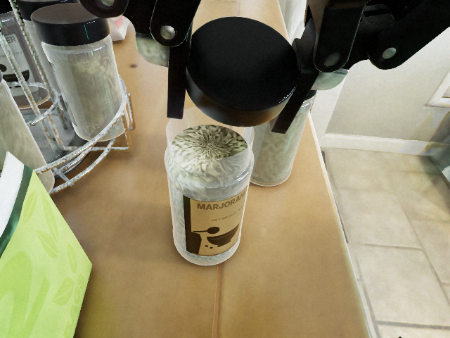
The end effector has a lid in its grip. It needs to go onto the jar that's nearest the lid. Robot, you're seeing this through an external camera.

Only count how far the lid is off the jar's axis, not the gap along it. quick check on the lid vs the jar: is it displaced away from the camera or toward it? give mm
away from the camera, 6.2 mm

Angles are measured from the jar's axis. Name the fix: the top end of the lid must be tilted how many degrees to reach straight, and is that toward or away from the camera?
23 degrees away from the camera

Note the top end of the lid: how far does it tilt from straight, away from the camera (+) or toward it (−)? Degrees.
-23°

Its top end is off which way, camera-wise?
Toward the camera.

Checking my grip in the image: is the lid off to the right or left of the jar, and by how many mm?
Right, 10.4 mm

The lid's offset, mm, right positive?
10.4 mm

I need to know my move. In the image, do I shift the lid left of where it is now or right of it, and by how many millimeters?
Left of it, 10.4 mm

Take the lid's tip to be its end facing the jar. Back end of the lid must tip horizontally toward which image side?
Left

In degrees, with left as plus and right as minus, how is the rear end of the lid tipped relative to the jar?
-7°
